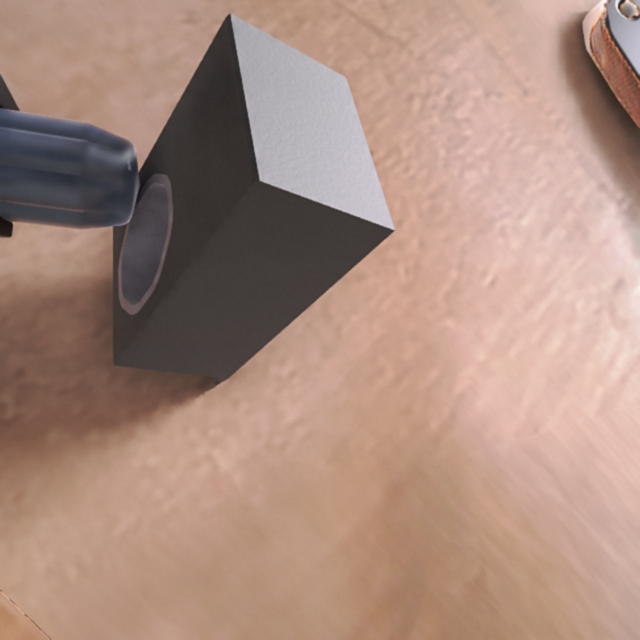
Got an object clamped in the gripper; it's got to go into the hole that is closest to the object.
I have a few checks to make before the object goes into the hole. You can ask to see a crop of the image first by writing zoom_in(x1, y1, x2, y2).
zoom_in(0, 20, 380, 400)
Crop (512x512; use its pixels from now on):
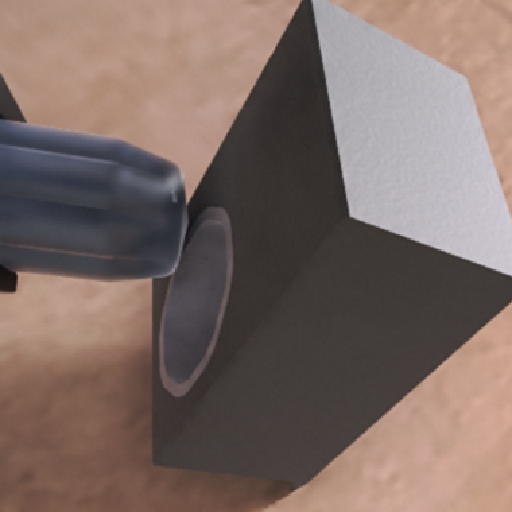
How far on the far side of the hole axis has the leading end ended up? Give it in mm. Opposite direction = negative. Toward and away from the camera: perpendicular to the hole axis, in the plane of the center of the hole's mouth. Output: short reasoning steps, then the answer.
Leading end at (188, 222), hole at (192, 301)
Gap along the axis ≈ 2.0 mm
Pushed straight in, it lands at (197, 225)
Its miss has a component of 13.3 px further from the camera
Scale that way ≈ 1.51 px/mm
Offset = 13.3 / 1.51 = 8.8 mm
Answer: +8.8
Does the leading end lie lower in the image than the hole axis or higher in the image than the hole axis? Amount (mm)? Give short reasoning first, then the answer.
Leading end at (188, 222), hole at (192, 301)
Gap along the axis ≈ 2.0 mm
Pushed straight in, it lands at (197, 225)
Its miss has a component of 74.2 px toward the top of the picture
Scale that way ≈ 4.96 px/mm
Offset = 74.2 / 4.96 = 15.0 mm
Answer: higher, 15.0 mm
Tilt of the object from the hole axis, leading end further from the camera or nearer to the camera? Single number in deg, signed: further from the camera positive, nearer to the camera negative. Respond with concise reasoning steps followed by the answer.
If it were straight, the object would be seen about 74° from end-on
It's seen about 87° from end-on
Its back end leans 87 - 74 = 13° further from the camera, so its leading end points nearer to the camera
Answer: -13
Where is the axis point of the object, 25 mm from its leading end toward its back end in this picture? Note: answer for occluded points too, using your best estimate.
(52, 203)
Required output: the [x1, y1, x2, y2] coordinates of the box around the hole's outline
[163, 220, 227, 384]
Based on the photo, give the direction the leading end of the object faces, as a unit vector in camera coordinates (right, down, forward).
[0.93, 0.06, 0.37]
